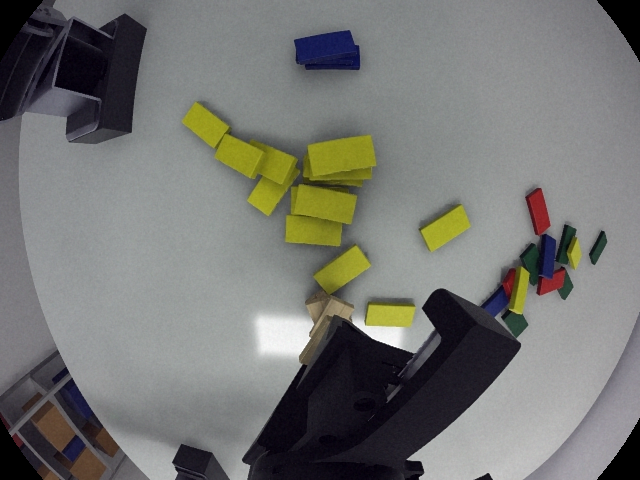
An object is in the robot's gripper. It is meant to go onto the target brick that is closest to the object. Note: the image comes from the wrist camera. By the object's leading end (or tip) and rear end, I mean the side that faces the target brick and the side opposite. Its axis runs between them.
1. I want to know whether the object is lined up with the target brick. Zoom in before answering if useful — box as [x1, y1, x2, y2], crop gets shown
[250, 250, 380, 380]
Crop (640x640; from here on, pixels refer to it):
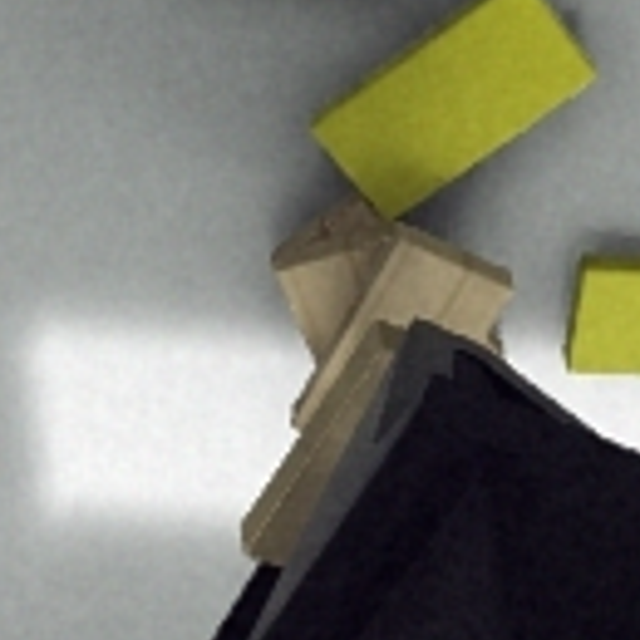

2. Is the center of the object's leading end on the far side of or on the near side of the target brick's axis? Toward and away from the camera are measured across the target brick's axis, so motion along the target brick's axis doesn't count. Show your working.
Leading end at (368, 446), target brick at (399, 363)
Gap along the axis ≈ 30.2 mm
Pushed straight on, it lands at (372, 335)
Its miss has a component of 27.3 px to the near side
Scale that way ≈ 5.33 px/mm
Offset = 27.3 / 5.33 = 5.1 mm
Final answer: Near side

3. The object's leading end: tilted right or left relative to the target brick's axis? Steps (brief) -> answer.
Leading end at (368, 446)
10 mm back along its center line: (380, 496)
If it were straight, that would be at (367, 491)
The difference has a component of 13.8 px right
At about 7.78 px/mm, that's 13.8 / 7.78 = 1.8 mm
Its rear end leans asin(1.8 / 10) = 10° that way, so its leading end points left
Final answer: Left
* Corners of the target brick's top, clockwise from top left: (398, 237), (517, 289), (399, 475), (286, 429)
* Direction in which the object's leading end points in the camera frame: [-0.14, -0.32, 0.94]
